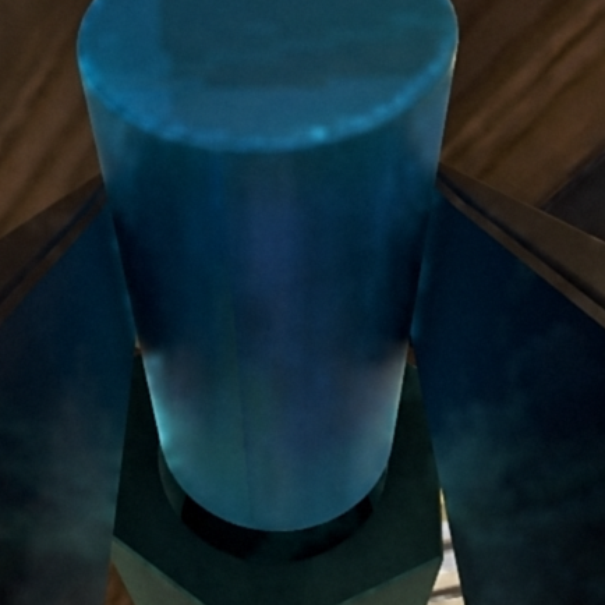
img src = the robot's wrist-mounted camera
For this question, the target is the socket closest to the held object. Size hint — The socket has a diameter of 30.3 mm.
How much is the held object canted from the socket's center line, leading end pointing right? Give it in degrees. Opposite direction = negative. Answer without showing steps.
-1
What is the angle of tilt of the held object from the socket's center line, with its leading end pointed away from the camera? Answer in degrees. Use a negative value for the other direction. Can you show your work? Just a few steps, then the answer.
If it were straight, the held object would be seen about 27° from end-on
It's seen about 31° from end-on
Its back end leans 31 - 27 = 4° away from the camera, so its leading end points toward the camera
Answer: -4
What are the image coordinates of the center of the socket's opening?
(271, 448)
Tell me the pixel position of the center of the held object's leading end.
(274, 423)
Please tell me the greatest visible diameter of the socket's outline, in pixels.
230
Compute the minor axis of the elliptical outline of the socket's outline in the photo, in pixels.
212
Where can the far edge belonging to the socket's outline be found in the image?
(265, 349)
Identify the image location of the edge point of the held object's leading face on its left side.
(160, 428)
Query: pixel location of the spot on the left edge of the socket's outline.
(157, 453)
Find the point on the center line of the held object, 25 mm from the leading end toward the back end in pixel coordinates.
(271, 300)
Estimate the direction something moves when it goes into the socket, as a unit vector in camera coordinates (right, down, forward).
[0.10, 0.61, 0.79]
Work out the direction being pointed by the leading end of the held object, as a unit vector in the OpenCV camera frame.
[0.09, 0.66, 0.74]
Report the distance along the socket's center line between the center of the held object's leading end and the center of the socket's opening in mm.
6.7 mm
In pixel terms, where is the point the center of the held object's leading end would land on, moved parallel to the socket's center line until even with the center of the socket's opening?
(276, 446)
